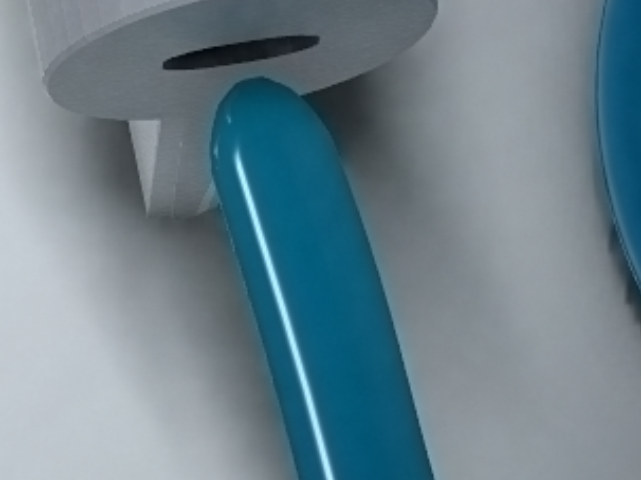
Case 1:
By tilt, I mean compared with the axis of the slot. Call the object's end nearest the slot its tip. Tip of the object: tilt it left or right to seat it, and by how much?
Right by 4°
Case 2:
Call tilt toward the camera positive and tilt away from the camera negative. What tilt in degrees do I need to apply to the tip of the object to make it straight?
+5°
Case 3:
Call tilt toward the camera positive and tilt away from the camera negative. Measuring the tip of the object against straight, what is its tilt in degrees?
-5°
